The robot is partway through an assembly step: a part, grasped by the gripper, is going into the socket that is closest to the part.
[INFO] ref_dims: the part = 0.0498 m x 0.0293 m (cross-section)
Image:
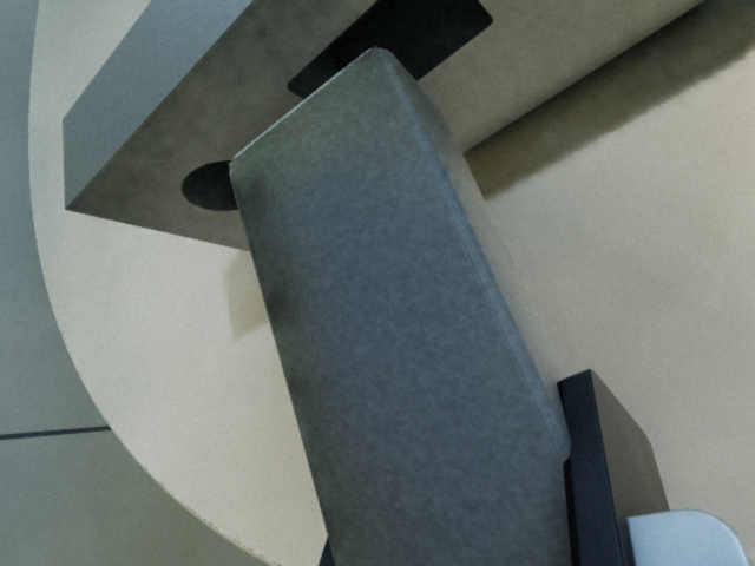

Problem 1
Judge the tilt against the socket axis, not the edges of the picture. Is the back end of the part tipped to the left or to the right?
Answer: right
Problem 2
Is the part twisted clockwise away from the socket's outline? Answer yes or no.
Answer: Yes
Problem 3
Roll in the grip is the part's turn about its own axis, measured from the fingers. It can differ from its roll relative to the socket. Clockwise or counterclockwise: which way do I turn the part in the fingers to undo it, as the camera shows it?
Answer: counterclockwise
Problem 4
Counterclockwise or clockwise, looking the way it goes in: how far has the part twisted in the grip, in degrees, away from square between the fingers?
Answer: clockwise, 8 degrees
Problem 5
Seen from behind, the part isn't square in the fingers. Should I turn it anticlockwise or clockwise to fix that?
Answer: anticlockwise
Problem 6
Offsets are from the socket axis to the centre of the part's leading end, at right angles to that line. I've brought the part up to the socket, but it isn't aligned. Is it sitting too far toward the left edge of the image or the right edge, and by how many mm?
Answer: The left edge, 19 mm
